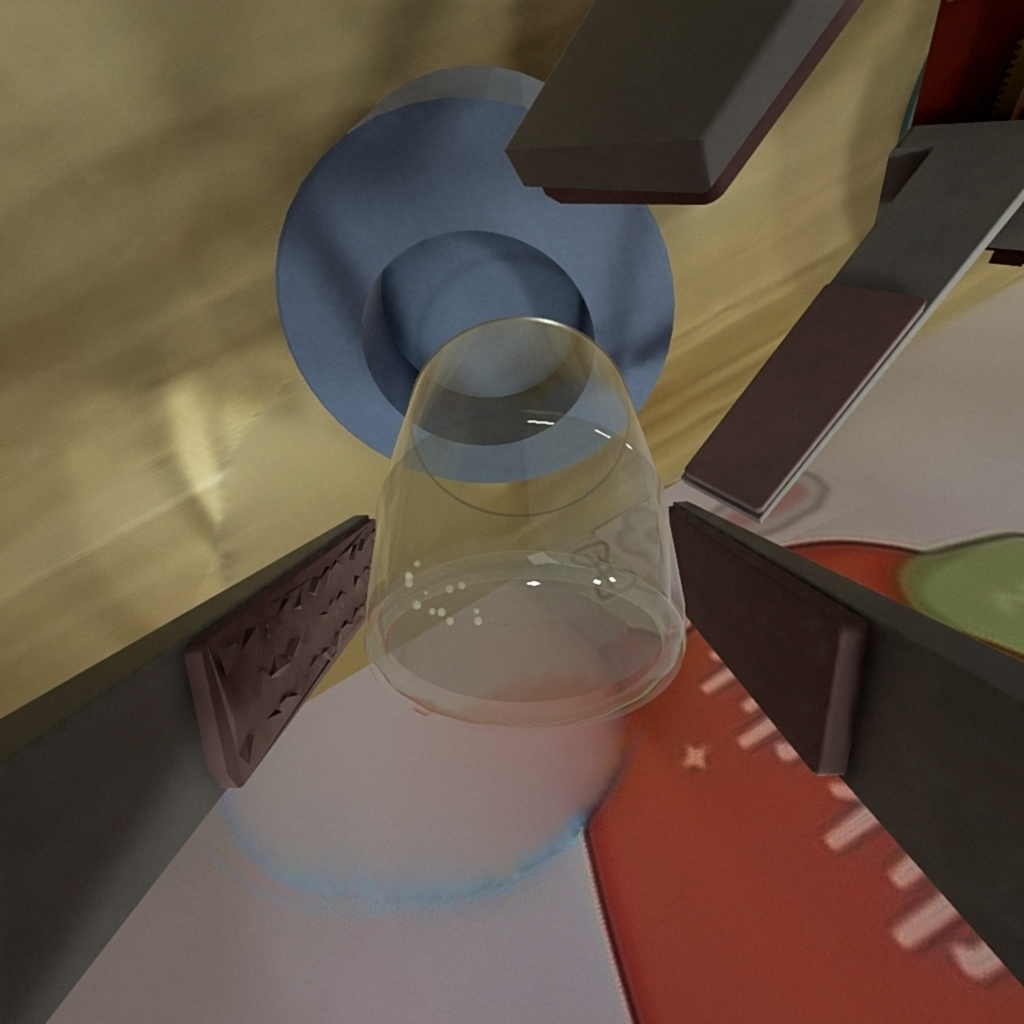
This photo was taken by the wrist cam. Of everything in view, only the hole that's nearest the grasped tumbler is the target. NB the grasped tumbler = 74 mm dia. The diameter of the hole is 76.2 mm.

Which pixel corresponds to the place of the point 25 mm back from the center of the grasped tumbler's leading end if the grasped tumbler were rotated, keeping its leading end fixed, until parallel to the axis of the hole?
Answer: (520, 490)

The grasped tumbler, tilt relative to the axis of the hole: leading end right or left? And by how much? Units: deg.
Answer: 0.8° right

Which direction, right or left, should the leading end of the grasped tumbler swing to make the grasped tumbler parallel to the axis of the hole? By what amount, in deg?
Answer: 0.8° left

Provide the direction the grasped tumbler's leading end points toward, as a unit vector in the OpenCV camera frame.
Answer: [0.00, -0.65, 0.76]

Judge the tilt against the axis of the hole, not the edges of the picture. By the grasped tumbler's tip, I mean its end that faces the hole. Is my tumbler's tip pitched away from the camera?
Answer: Yes.

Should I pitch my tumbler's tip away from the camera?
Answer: No.

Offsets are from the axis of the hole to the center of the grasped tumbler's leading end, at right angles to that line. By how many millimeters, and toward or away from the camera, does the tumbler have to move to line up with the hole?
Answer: 14.4 mm toward the camera.

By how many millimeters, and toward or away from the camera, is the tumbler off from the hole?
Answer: 14.4 mm away from the camera.

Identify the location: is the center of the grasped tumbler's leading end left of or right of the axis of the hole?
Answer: right

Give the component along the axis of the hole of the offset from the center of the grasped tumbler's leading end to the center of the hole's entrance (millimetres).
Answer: 18.6

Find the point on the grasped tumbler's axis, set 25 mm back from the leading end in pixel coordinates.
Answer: (520, 476)

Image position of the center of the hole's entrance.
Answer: (479, 362)

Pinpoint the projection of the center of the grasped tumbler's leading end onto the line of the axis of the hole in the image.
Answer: (476, 396)

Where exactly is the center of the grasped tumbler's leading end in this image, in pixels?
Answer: (519, 433)
